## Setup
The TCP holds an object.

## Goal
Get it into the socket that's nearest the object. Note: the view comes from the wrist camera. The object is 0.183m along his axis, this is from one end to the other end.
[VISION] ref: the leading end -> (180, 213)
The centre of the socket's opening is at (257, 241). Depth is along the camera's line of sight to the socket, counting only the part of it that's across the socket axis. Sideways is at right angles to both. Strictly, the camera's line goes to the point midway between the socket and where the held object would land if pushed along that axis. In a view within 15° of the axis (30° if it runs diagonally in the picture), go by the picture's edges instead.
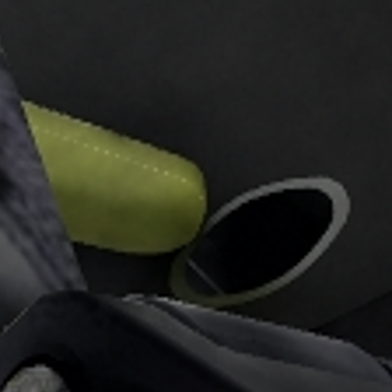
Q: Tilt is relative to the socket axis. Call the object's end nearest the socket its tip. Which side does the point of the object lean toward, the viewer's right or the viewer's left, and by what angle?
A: The viewer's right, 22°

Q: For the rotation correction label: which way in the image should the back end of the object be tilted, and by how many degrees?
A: Right, 22°

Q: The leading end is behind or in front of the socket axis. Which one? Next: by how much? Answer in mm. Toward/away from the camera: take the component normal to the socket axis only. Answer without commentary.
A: 7 mm behind

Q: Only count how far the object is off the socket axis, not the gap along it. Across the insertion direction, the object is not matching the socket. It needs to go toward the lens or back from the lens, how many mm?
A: Toward the lens, 7 mm.
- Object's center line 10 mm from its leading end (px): (109, 193)
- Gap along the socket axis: 2 mm
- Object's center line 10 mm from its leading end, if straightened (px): (138, 167)
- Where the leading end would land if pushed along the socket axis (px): (188, 222)
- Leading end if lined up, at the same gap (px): (250, 232)
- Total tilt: 23°
